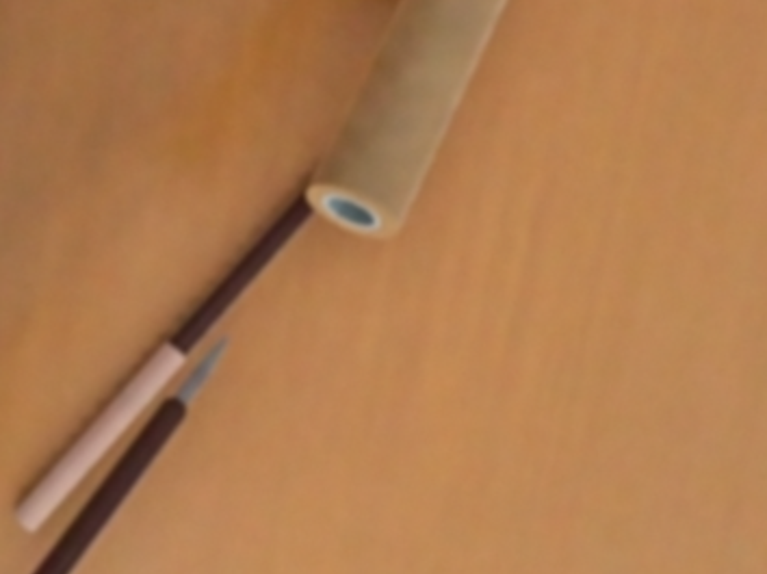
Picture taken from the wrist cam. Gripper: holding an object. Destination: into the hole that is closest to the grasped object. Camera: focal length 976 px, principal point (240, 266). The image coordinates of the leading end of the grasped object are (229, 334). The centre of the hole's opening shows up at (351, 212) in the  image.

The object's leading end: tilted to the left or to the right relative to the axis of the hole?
Right
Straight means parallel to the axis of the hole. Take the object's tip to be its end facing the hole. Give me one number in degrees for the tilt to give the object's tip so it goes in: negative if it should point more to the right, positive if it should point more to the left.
+9.7°
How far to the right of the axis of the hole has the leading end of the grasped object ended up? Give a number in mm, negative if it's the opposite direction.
-7.3
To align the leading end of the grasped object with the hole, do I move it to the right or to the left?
Right
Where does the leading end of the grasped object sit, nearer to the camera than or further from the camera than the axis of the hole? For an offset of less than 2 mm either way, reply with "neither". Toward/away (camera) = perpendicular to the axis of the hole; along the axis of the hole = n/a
Further
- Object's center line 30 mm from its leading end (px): (88, 523)
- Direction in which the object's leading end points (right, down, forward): [0.58, -0.76, 0.28]
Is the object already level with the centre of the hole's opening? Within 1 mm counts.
No
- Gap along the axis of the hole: 20.6 mm
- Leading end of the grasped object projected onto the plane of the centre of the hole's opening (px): (294, 205)
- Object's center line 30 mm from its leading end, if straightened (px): (123, 544)
